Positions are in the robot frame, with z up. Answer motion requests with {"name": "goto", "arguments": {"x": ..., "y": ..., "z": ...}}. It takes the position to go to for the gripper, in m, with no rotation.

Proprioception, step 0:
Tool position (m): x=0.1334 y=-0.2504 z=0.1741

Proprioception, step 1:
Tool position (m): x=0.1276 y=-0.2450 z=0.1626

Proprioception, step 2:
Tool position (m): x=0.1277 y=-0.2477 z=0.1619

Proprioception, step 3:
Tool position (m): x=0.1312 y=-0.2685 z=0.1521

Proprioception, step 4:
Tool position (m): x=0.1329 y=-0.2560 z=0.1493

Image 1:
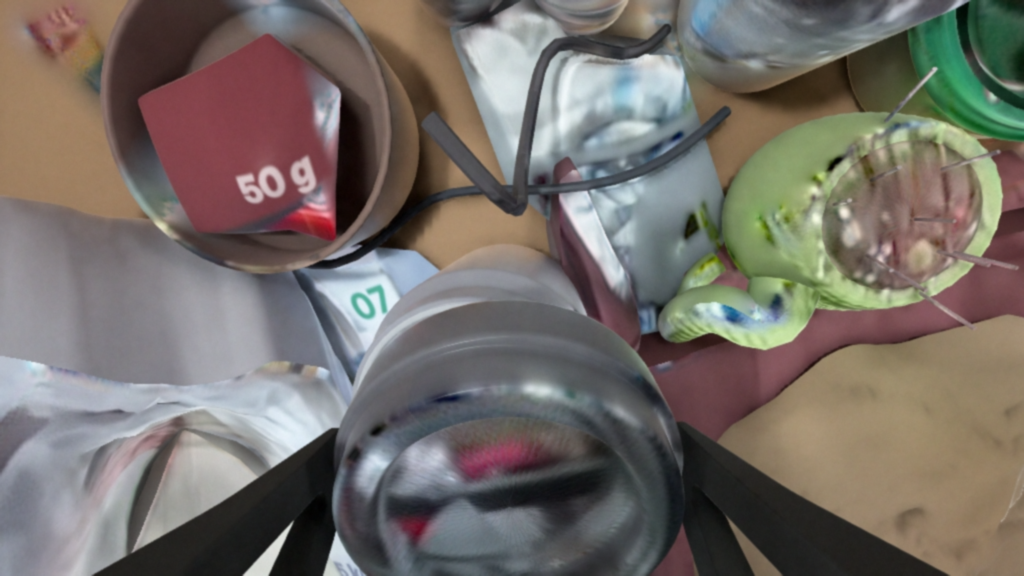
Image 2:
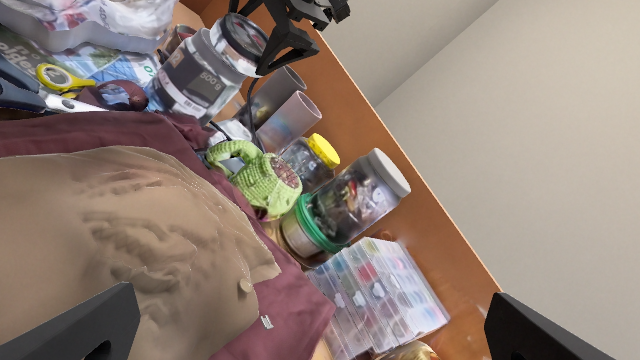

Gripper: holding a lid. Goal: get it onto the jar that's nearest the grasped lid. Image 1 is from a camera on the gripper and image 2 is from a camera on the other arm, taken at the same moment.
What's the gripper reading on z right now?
0.1493
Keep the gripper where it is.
{"name": "goto", "arguments": {"x": 0.1329, "y": -0.2560, "z": 0.1493}}
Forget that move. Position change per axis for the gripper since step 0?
x=-0.0005 y=-0.0056 z=-0.0248
